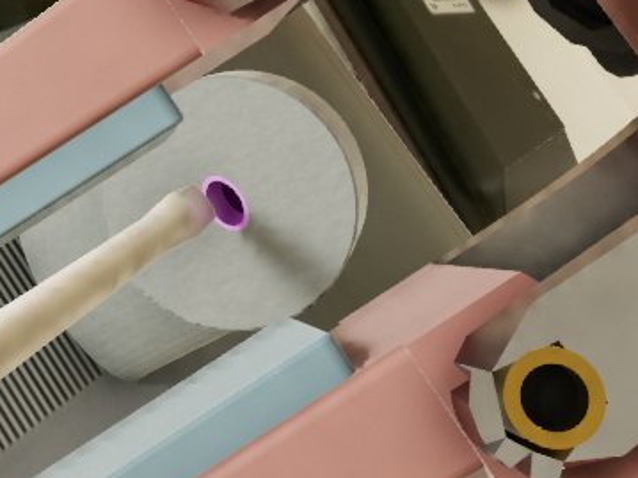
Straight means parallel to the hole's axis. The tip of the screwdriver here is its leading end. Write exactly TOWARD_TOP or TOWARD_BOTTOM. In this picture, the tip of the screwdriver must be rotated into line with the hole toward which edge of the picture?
TOWARD_BOTTOM
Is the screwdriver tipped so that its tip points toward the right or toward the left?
Its tip points toward the right.
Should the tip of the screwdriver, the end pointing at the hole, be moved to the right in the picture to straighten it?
No
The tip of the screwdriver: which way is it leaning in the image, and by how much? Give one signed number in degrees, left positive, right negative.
-3°
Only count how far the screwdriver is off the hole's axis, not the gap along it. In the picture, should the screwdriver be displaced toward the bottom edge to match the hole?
Yes
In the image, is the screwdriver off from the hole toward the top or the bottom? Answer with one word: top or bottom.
top
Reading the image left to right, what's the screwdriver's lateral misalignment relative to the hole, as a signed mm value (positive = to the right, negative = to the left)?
-3 mm
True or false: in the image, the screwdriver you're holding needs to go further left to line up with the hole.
False
